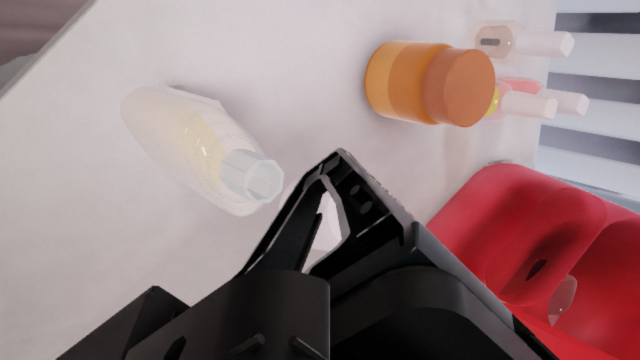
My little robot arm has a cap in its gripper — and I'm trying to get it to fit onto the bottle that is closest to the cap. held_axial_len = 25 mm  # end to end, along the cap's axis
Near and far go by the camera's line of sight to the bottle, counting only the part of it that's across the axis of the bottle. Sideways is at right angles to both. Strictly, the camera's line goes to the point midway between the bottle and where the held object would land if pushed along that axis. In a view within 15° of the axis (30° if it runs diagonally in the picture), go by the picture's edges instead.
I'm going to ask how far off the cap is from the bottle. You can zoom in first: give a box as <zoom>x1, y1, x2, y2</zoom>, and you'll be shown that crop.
<zoom>160, 90, 390, 320</zoom>
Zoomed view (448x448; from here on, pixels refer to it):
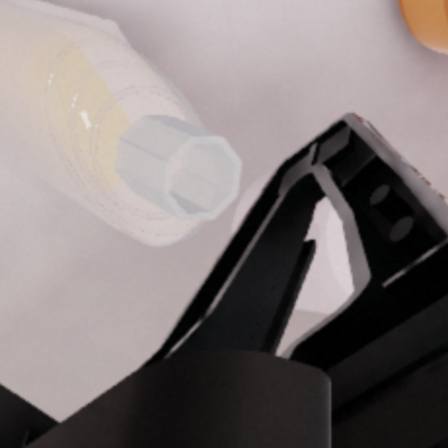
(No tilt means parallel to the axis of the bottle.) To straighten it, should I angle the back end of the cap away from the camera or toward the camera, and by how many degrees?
Away from the camera, 10 degrees
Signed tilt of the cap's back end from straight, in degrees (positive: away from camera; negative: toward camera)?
-10°
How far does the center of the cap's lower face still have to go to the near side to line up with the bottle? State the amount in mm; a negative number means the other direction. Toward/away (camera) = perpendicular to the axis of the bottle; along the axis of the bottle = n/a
-4.7
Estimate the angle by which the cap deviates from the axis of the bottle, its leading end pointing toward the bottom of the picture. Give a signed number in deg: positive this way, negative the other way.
14
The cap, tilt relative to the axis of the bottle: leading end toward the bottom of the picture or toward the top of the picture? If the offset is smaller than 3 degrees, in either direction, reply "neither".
Down
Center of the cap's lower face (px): [293, 236]
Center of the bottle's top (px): [203, 178]
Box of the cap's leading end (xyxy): [231, 166, 351, 308]
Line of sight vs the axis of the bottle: 33 degrees
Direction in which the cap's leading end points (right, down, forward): [-0.54, 0.05, 0.84]
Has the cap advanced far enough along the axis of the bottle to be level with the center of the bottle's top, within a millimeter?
No
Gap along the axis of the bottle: 36.4 mm
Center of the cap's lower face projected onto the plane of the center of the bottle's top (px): [178, 178]
